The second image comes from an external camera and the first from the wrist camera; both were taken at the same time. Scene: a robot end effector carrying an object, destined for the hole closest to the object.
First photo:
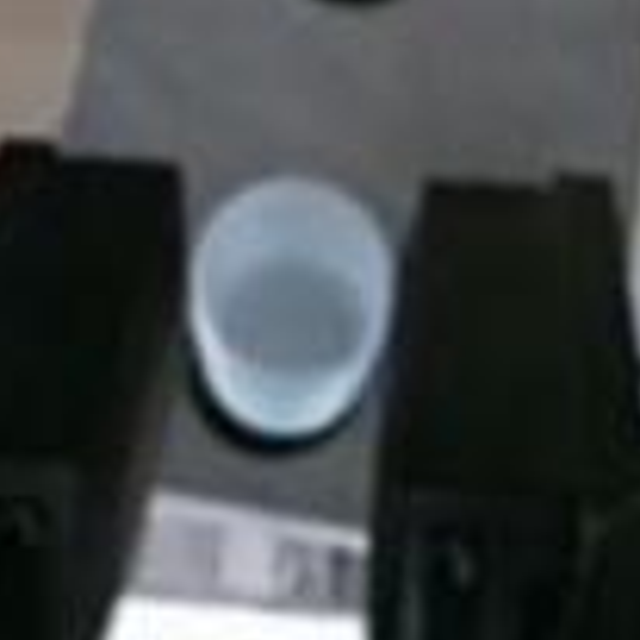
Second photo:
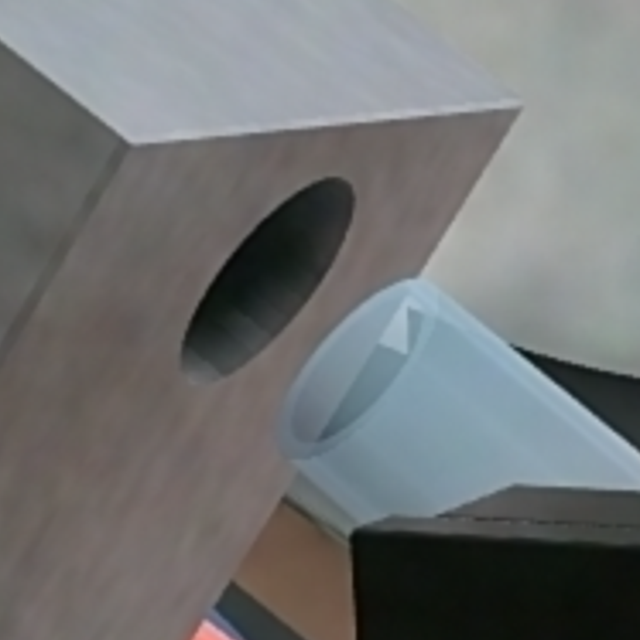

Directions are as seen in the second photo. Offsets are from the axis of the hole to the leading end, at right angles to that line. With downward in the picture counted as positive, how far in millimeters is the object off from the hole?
+0.9 mm
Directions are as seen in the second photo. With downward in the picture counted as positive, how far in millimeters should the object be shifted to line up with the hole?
-0.9 mm
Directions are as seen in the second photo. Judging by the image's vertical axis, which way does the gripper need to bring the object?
Up
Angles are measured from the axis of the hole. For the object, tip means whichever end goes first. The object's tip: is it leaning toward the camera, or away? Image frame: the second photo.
away
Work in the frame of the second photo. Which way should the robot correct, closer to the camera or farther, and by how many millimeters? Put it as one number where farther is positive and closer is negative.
+1.6 mm
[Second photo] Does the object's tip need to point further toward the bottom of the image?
Yes
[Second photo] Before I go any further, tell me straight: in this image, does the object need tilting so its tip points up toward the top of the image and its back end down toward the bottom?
No
